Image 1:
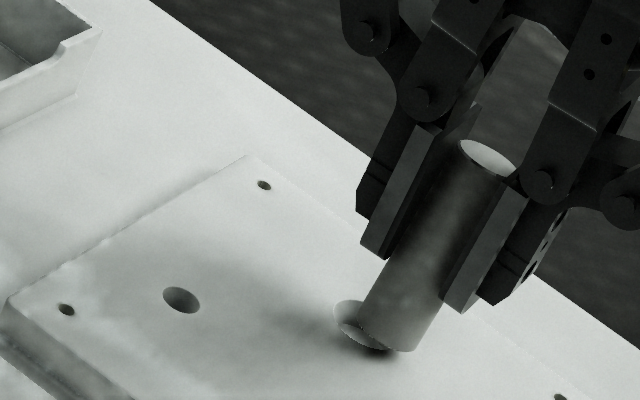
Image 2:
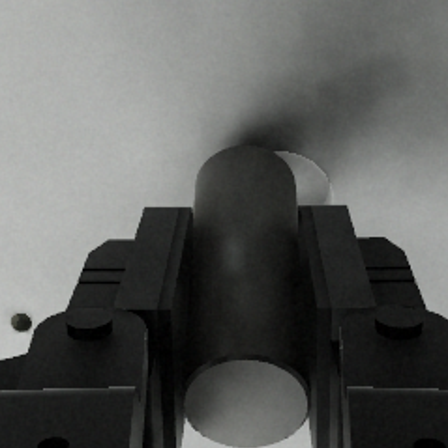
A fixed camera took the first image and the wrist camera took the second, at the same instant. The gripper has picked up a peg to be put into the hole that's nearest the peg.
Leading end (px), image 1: (385,332)
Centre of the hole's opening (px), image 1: (367,323)
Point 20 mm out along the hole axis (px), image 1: (403,260)
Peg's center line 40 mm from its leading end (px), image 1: (469,192)
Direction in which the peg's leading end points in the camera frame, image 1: [-0.47, 0.81, 0.34]
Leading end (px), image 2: (245,186)
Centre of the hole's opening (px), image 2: (280,200)
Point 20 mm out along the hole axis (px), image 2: (282,255)
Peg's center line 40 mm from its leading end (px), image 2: (245,355)
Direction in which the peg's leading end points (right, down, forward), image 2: [0.04, -0.55, 0.83]
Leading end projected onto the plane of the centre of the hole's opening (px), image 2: (245,177)
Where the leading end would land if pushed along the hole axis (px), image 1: (378,344)

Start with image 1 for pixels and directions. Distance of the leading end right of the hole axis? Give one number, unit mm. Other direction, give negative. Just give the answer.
5

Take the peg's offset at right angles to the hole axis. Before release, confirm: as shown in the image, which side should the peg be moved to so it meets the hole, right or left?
Left

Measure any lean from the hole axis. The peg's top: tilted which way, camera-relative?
Away from the camera.

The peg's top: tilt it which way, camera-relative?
Toward the camera.

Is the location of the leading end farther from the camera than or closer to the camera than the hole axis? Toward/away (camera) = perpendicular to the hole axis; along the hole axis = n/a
Closer

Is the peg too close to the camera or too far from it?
Too close

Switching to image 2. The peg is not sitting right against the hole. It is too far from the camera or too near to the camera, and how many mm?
Too near to the camera, by 4 mm.

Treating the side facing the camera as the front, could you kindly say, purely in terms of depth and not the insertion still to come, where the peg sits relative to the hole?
In front of it
